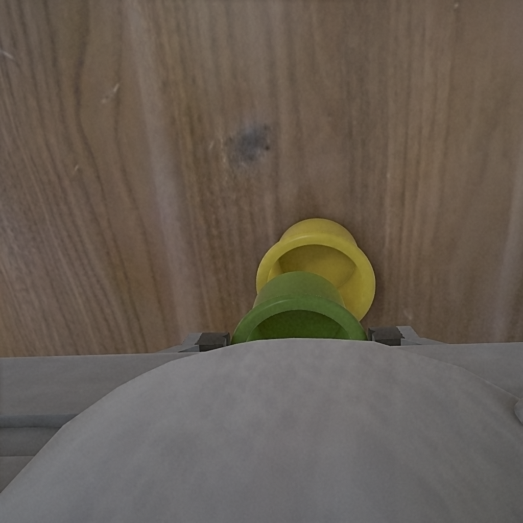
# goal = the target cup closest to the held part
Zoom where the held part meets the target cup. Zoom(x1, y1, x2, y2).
zoom(230, 180, 450, 400)
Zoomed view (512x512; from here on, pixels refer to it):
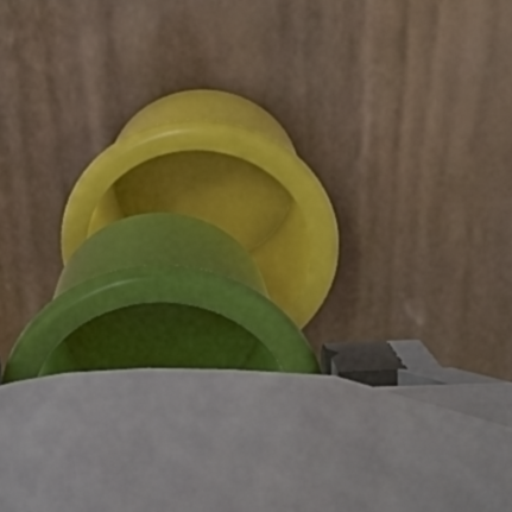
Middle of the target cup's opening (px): [197, 253]
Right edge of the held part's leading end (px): [267, 317]
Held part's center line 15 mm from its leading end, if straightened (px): [155, 354]
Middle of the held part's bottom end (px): [160, 309]
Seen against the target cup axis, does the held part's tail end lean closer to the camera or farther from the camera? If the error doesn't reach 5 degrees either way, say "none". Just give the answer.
none
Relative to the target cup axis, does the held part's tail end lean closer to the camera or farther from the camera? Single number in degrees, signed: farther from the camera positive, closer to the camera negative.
-4
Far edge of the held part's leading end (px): [152, 399]
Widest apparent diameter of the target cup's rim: 225 px
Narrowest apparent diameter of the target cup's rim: 194 px
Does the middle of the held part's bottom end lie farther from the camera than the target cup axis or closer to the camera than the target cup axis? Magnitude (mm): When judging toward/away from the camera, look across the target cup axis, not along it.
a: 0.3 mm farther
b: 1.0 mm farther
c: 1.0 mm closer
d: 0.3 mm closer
b
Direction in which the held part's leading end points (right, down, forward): [0.06, -0.38, 0.92]
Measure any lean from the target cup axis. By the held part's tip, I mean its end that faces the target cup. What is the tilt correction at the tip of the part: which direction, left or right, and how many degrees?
Right, 4°
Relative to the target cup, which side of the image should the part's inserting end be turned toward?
Right
